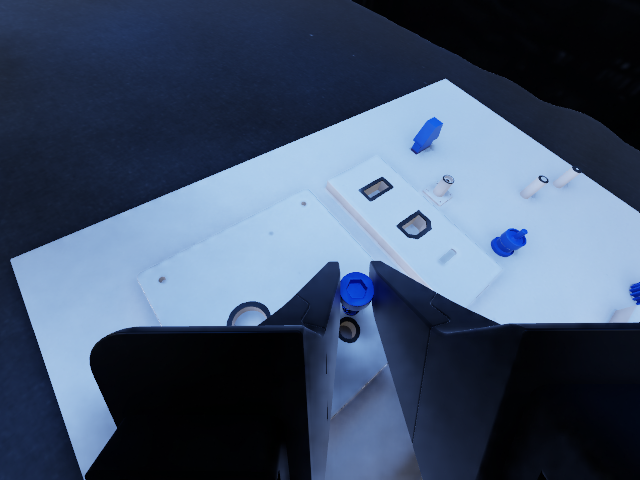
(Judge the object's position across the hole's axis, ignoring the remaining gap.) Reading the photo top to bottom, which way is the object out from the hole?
Toward the top
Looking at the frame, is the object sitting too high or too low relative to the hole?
Too high
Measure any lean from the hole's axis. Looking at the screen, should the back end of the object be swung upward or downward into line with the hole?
upward
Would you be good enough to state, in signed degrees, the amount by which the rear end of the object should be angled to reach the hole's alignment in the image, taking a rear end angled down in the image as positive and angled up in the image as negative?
-4°
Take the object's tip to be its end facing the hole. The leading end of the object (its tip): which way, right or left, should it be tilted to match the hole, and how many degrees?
Left, 10°
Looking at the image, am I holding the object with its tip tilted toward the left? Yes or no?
No
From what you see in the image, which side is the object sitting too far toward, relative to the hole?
The left
